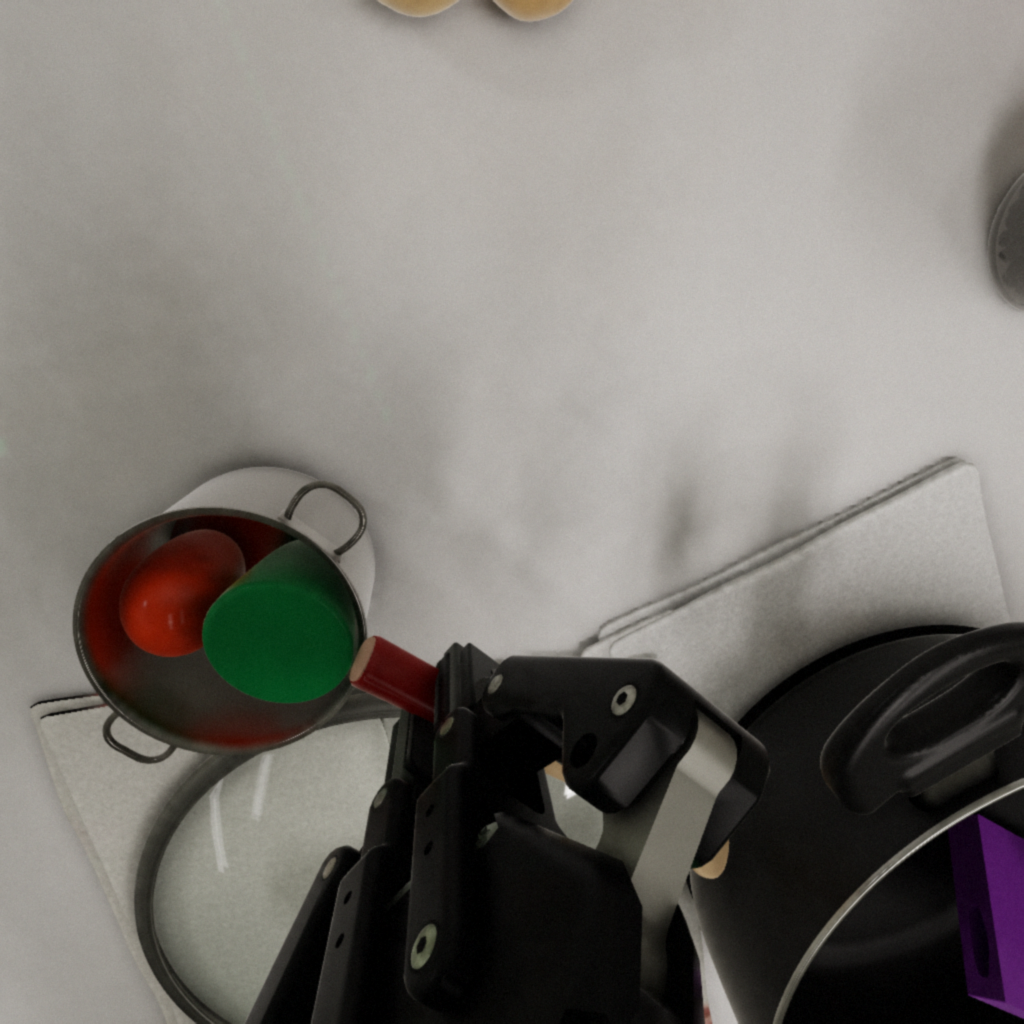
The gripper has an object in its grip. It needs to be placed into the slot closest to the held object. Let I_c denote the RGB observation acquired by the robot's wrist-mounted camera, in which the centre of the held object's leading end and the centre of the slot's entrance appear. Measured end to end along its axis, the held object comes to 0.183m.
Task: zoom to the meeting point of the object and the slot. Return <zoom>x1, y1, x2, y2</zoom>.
<zoom>544, 544, 1024, 1024</zoom>
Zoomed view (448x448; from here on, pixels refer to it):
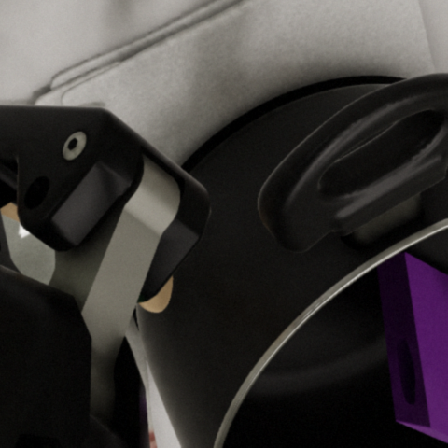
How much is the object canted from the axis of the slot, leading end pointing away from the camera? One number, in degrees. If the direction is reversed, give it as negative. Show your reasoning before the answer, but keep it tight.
If it were straight, the object would be seen about 46° from end-on
It's seen about 33° from end-on
Its back end leans 46 - 33 = 13° toward the camera, so its leading end points away from the camera
Answer: +13
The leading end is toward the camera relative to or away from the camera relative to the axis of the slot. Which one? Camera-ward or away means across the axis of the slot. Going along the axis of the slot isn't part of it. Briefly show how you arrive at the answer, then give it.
Leading end at (170, 281), slot at (406, 369)
Gap along the axis ≈ 165.7 mm
Pushed straight in, it lands at (406, 389)
Its miss has a component of 3.4 px toward the camera
Scale that way ≈ 2.27 px/mm
Offset = 3.4 / 2.27 = 1.5 mm
Answer: Toward
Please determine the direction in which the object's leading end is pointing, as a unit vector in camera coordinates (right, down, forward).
[0.71, 0.53, 0.45]
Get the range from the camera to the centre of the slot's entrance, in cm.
43.3 cm
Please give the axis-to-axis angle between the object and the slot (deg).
13°
